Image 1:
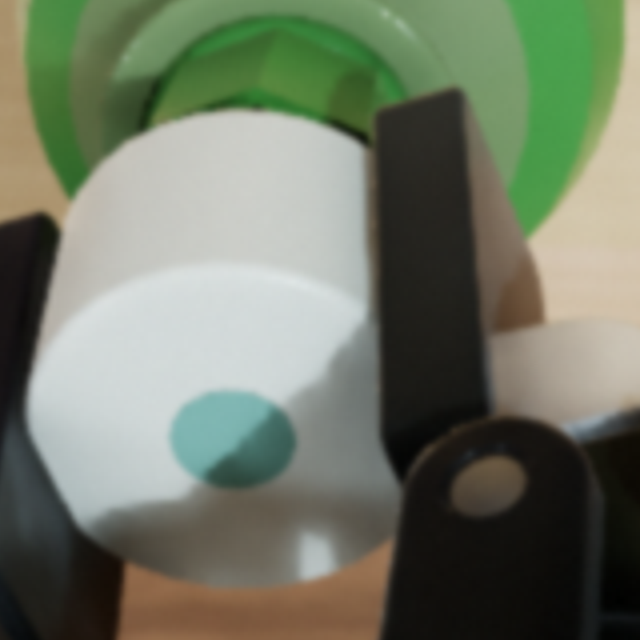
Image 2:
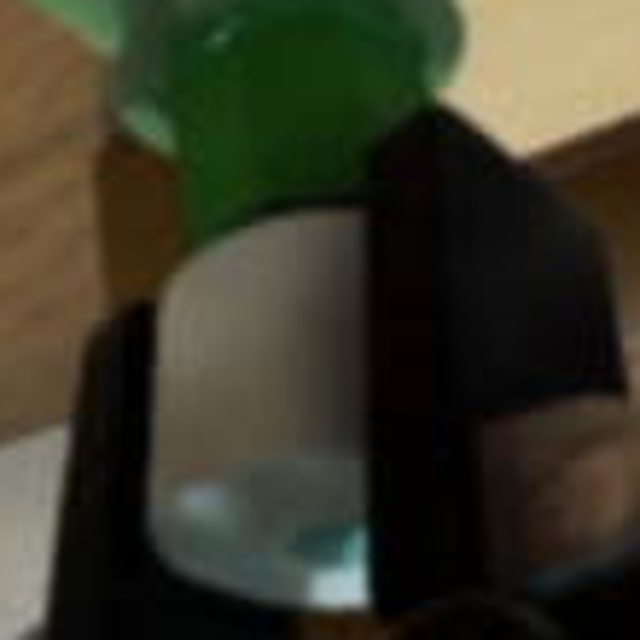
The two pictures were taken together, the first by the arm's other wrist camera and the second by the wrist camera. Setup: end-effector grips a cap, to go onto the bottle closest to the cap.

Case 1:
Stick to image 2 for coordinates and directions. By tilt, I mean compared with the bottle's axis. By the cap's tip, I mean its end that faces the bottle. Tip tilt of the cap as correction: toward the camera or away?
As correction, the tip should be tilted 12° toward the camera.
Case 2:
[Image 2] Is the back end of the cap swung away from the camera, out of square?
No
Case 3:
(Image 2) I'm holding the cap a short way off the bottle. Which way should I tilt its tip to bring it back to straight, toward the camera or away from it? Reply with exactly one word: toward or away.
toward
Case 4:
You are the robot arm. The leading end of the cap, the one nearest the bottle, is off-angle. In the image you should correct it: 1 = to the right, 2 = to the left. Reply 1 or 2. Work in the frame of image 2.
2
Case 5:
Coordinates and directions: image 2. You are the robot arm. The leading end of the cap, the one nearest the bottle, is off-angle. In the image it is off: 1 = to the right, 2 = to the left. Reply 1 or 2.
1
